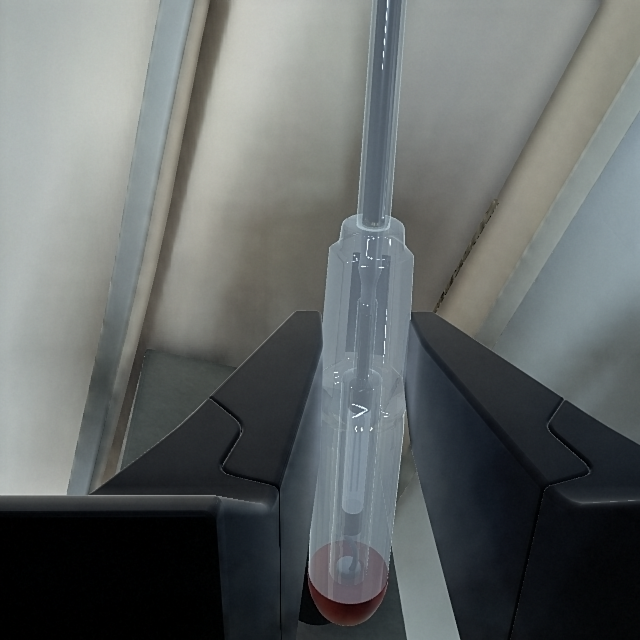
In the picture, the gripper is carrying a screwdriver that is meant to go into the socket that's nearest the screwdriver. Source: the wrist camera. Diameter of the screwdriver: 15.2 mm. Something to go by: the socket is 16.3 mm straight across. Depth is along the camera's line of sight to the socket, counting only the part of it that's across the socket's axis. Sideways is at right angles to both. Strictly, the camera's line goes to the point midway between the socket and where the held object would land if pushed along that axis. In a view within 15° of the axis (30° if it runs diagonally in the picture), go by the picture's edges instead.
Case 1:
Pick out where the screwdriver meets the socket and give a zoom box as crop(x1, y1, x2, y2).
crop(180, 300, 520, 640)
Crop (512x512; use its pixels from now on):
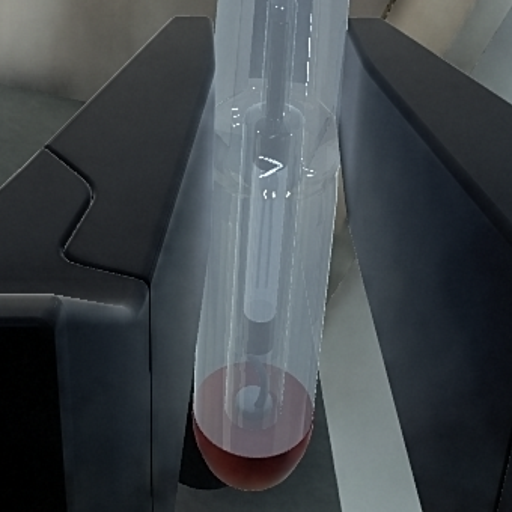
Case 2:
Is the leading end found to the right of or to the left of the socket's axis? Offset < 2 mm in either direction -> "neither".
right
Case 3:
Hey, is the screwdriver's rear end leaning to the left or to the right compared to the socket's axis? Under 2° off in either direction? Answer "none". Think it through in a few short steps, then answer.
Leading end at (249, 454)
50 mm back along its center line: (272, 133)
If it were straight, that would be at (417, 188)
The difference has a component of 151.9 px to the left
At about 9.74 px/mm, that's 151.9 / 9.74 = 15.6 mm
Its rear end leans asin(15.6 / 50) = 18° that way, so its leading end points to the right
=> left
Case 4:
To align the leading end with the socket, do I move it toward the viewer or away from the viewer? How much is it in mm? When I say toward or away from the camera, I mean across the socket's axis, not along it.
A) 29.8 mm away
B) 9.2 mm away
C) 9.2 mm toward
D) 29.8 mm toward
B
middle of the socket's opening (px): (198, 436)
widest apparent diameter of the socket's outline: 115 px
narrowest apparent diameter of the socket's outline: 93 px
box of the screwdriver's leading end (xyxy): [201, 415, 298, 496]
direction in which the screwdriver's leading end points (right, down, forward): [-0.03, 0.87, 0.49]
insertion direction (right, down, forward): [-0.32, 0.77, 0.56]
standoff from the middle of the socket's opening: 15.2 mm
